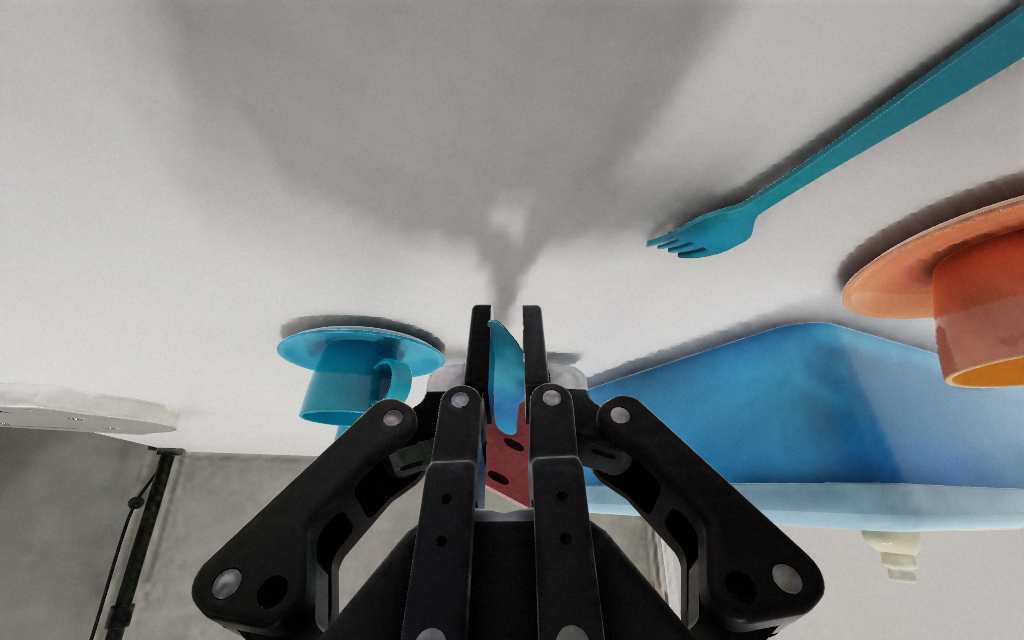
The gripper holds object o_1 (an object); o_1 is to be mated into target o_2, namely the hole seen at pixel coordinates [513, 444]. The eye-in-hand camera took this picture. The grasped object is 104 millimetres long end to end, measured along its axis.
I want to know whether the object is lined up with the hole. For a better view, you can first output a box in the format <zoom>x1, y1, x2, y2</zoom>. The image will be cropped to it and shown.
<zoom>430, 360, 530, 460</zoom>
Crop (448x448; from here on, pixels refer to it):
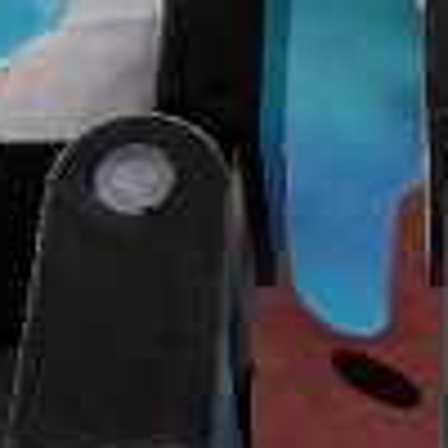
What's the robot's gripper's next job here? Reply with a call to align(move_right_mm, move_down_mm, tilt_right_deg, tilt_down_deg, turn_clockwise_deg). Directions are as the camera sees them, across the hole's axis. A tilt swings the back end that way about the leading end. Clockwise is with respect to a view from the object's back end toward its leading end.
align(8.9, 3.2, 8, 11, 0)
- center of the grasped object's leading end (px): [341, 322]
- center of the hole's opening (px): [375, 379]
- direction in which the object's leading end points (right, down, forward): [-0.01, 0.54, 0.84]
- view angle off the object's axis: 19°
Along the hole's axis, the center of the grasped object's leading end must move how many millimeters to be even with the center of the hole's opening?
Hard to tell from nearly end-on: probably 15 to 43 mm. A look from the side would help.
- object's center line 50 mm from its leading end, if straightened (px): [419, 250]
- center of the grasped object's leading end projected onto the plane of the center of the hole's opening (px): [308, 352]
